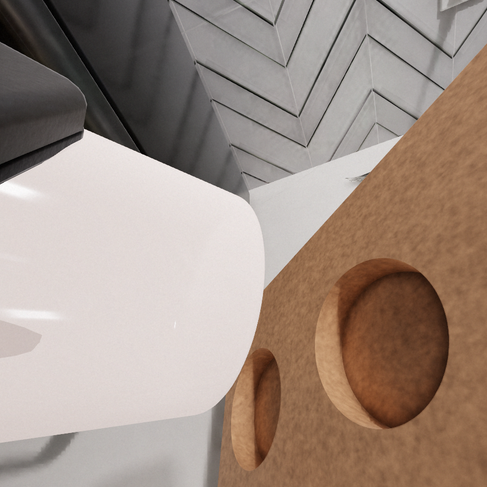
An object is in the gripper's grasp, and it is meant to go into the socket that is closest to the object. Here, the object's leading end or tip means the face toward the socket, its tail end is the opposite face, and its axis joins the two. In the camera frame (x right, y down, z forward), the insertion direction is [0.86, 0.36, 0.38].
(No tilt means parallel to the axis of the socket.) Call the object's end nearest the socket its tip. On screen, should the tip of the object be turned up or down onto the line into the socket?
down
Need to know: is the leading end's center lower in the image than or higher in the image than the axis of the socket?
Lower
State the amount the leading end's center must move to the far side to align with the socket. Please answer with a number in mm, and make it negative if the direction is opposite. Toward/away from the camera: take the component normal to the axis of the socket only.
0.5
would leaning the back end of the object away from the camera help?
yes
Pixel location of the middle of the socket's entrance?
[364, 332]
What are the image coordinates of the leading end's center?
[217, 295]
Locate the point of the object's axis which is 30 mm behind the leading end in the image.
[42, 267]
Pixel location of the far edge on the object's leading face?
[191, 287]
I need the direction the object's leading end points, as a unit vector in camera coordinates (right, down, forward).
[0.82, 0.24, 0.51]
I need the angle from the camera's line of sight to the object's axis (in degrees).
69°
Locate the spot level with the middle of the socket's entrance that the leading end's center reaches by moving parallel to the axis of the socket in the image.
[364, 340]
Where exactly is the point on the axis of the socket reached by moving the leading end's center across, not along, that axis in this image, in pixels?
[219, 285]
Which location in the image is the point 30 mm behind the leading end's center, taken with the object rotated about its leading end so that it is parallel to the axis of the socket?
[58, 246]
